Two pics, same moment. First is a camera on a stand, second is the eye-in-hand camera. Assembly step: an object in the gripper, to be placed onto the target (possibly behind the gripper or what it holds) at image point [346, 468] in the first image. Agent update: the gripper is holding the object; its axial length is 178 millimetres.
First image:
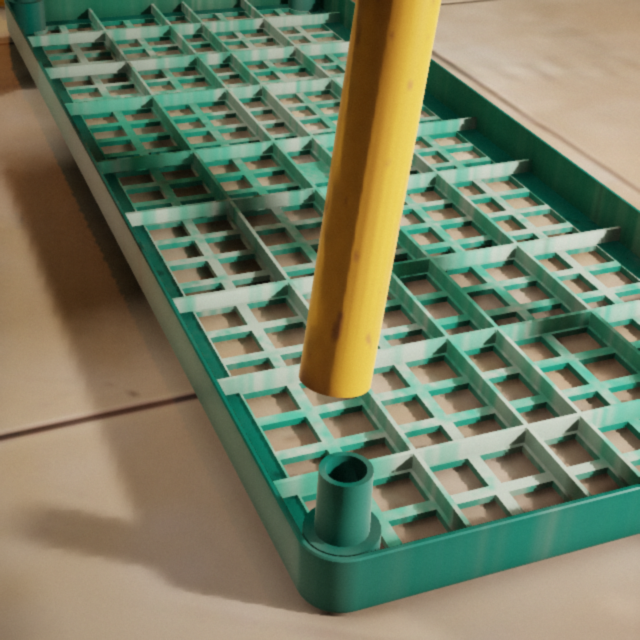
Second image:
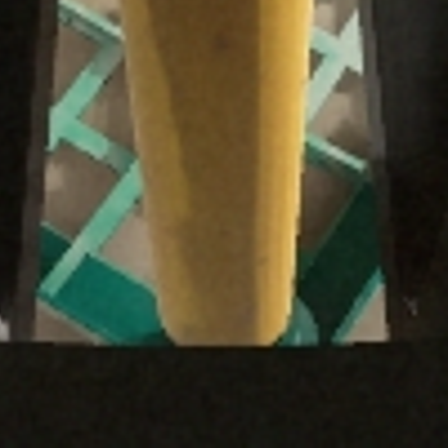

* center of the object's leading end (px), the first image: [334, 379]
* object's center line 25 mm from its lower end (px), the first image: [349, 295]
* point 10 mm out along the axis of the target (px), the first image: [348, 440]
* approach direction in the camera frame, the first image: [-0.04, 0.85, 0.53]
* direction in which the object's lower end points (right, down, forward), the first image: [-0.14, 0.90, 0.41]
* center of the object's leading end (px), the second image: [224, 303]
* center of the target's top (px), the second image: [251, 320]
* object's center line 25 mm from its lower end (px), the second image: [222, 245]
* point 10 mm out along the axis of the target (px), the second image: [251, 310]
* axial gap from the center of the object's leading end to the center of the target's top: 30 mm
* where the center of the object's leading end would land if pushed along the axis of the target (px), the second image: [227, 334]
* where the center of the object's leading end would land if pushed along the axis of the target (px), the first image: [329, 467]
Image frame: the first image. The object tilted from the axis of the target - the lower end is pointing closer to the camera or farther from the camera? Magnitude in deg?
8° closer
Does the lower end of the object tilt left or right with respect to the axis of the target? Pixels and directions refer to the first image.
left
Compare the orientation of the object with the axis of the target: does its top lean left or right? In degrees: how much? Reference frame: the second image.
0°
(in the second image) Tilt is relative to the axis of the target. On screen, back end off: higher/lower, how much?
Higher, 9°
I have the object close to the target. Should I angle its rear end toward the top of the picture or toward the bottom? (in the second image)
Bottom
